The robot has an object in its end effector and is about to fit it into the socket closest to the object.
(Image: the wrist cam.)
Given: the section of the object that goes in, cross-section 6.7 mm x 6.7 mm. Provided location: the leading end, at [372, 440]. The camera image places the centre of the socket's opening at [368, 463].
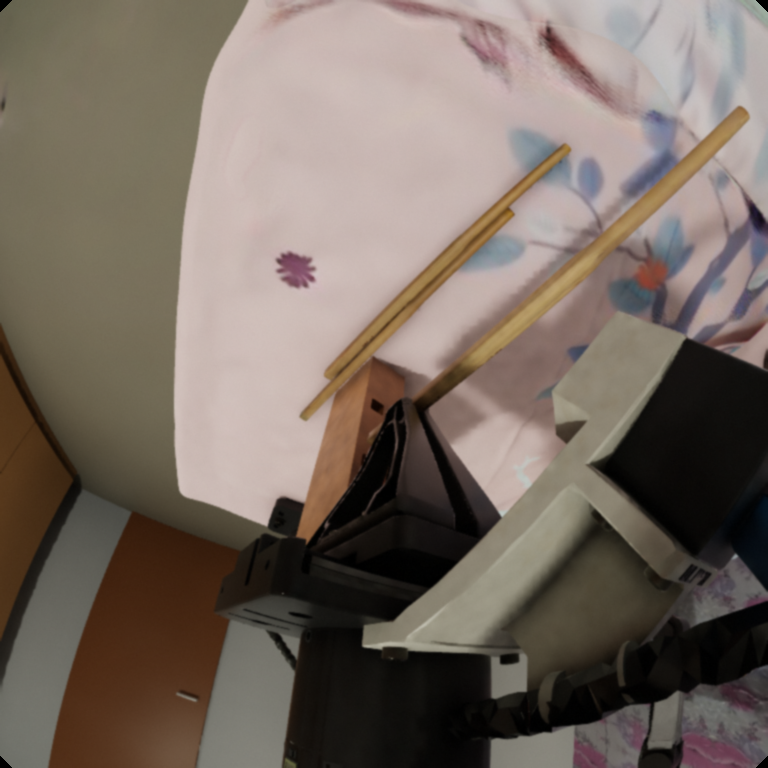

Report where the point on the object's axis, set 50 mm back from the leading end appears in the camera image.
[438, 387]

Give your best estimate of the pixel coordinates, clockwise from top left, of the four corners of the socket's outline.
[362, 452], [376, 460], [374, 474], [360, 466]

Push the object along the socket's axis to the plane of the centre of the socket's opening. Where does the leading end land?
[359, 451]

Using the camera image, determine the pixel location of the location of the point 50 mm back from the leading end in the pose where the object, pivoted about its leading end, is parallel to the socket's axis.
[444, 383]

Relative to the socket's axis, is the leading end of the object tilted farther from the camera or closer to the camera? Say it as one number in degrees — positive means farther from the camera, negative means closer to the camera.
6.8

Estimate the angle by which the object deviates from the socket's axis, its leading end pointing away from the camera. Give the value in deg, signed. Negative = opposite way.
6.8

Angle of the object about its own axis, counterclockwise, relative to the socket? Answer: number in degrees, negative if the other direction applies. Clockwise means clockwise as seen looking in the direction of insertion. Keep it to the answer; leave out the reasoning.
-6.9

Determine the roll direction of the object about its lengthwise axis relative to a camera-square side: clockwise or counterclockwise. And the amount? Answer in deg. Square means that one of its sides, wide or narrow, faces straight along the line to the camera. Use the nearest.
counterclockwise, 23.3°

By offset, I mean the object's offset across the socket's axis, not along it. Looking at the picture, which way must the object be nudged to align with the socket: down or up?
Down

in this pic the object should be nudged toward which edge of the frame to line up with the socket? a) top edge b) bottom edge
b

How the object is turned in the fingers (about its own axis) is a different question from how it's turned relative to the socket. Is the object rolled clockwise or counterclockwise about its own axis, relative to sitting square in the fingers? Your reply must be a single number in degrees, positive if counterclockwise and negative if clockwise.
-10.2
